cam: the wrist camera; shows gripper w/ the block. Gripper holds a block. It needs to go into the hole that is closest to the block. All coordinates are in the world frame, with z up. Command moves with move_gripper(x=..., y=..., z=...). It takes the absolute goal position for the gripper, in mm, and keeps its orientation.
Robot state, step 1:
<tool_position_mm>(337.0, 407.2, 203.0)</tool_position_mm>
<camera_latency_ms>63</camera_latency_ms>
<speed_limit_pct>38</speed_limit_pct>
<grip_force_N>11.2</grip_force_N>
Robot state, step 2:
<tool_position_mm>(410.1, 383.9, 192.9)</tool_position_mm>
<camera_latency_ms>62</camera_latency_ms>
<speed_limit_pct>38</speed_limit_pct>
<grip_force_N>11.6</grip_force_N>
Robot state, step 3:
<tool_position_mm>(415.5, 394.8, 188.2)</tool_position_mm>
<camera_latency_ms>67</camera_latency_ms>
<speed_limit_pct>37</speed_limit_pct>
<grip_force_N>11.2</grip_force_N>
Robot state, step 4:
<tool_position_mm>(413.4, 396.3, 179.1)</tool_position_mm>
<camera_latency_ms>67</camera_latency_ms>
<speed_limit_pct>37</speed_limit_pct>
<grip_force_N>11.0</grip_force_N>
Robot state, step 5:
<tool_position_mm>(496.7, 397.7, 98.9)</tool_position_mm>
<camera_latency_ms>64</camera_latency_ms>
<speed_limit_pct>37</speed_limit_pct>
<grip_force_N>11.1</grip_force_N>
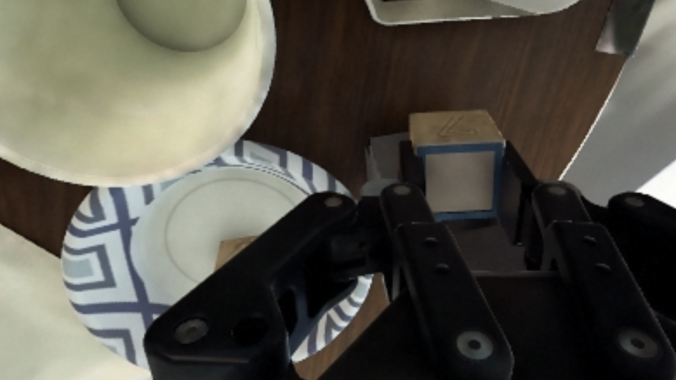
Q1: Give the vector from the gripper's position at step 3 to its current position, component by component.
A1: (81.2, 2.9, -89.3)
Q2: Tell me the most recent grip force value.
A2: 11.1 N
